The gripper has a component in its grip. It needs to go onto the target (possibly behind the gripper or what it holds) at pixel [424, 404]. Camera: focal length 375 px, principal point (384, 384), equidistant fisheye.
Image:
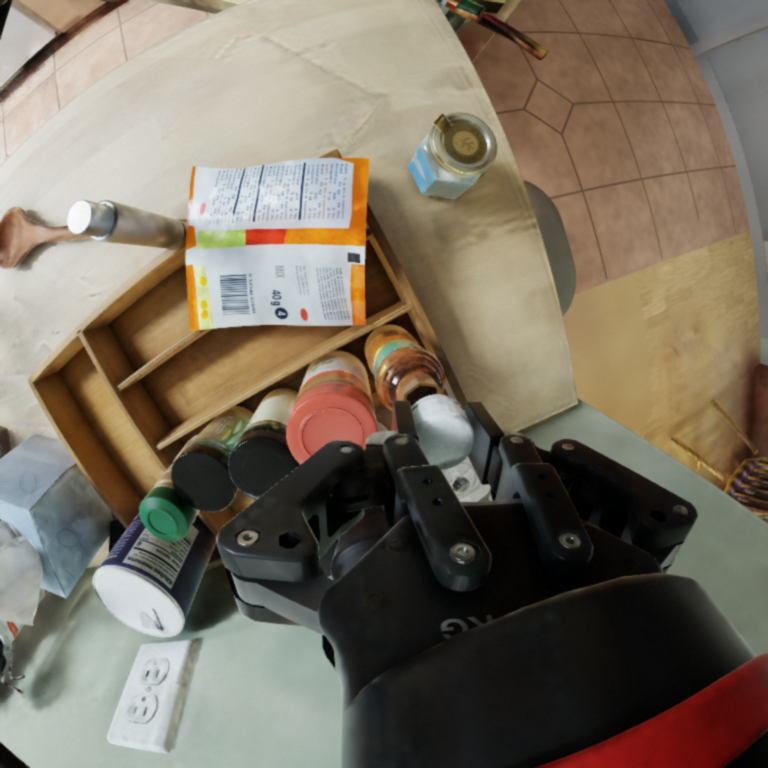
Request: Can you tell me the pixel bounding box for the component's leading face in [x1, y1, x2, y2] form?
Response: [404, 394, 465, 452]

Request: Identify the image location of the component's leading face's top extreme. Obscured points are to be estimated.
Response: (436, 394)

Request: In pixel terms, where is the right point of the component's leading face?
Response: (466, 423)

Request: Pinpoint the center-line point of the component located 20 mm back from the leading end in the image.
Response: (443, 442)

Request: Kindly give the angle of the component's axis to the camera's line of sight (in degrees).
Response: 25°

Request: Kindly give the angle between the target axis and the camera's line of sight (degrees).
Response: 23°

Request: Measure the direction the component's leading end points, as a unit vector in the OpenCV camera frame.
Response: [-0.04, -0.28, 0.96]

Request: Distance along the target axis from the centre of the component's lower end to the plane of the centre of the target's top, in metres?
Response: 0.019 m

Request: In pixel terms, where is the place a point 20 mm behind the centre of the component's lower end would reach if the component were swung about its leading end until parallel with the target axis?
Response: (446, 442)

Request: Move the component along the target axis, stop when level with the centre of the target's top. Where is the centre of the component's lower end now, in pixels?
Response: (427, 410)

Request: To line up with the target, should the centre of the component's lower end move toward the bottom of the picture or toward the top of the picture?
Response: Up

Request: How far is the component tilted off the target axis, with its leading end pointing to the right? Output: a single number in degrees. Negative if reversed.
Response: 4

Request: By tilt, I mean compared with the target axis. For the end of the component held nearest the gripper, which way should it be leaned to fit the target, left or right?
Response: right
